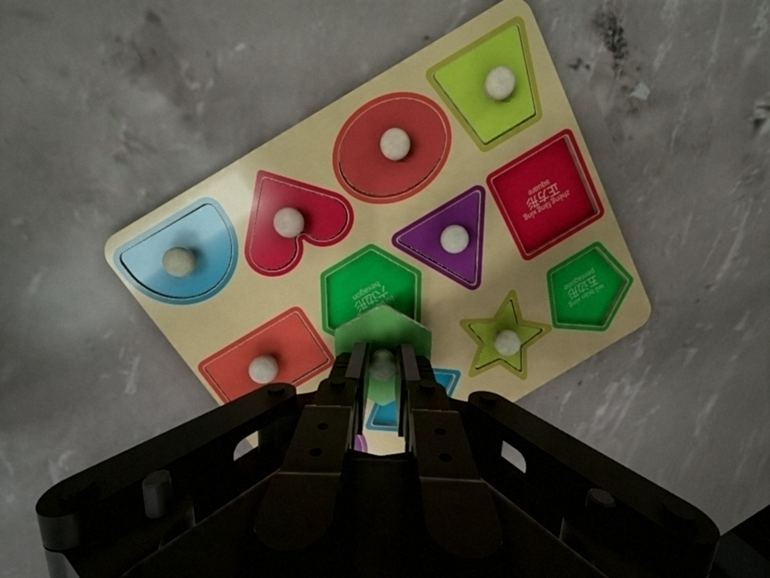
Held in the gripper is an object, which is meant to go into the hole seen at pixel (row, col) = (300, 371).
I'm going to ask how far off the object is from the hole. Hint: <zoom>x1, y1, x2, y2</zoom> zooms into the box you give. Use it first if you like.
<zoom>260, 190, 540, 470</zoom>
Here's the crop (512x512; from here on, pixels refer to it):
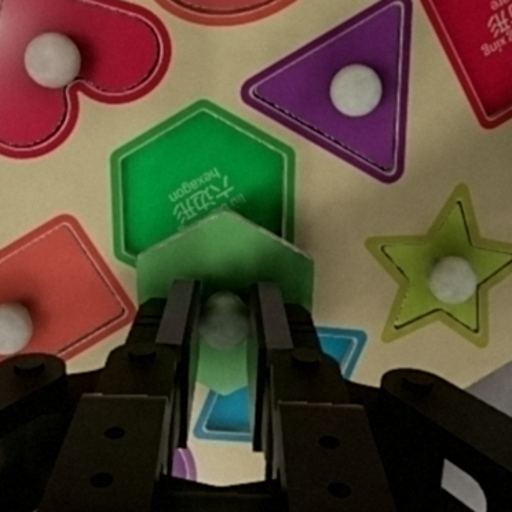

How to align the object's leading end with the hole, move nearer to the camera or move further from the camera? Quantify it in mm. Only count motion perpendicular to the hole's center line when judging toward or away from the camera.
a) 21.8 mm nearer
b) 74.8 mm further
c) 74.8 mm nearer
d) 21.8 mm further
a

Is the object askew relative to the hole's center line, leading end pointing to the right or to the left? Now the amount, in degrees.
right, 7°

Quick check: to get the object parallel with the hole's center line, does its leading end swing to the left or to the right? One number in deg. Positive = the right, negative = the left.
-7
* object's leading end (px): [225, 301]
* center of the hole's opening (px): [204, 203]
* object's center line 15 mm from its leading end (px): [224, 330]
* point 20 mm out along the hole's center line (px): [210, 221]
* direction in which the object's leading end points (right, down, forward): [0.01, -0.26, 0.97]
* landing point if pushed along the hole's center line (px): [218, 277]
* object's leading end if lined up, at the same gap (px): [209, 220]
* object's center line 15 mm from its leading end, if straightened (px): [231, 325]
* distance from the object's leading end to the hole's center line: 21.9 mm
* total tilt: 8°
